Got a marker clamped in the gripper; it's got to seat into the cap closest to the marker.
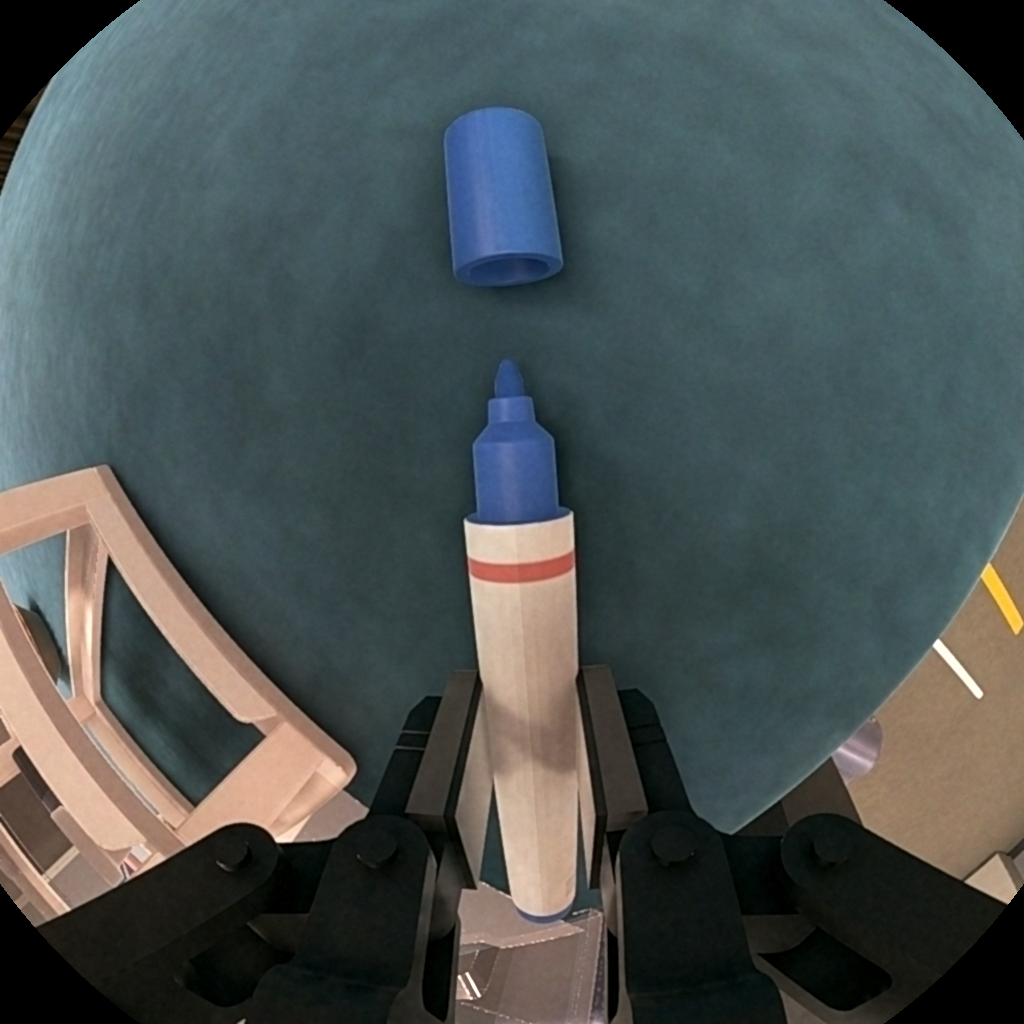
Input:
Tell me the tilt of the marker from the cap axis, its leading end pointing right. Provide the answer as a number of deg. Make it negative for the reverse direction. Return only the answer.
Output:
1
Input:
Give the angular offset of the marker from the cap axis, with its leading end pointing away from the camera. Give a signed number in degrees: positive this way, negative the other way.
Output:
4
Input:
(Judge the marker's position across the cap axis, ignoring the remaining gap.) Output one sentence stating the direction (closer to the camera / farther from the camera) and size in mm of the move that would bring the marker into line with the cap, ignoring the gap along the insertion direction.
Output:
Move it 3.7 mm farther from the camera.
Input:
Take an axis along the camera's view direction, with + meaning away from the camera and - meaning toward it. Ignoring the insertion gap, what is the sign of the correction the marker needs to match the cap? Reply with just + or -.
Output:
+
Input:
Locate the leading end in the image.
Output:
[507, 359]
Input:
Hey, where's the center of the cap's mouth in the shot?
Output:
[508, 271]
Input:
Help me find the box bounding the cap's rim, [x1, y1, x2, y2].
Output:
[468, 258, 548, 282]
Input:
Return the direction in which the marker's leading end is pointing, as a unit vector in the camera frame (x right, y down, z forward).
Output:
[-0.07, -0.98, -0.16]
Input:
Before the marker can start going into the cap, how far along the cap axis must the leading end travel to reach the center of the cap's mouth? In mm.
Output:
16.4 mm
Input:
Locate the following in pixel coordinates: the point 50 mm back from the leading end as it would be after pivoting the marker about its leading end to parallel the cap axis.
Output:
[533, 636]
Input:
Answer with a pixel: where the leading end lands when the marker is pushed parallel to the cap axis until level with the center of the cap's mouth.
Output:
[497, 266]
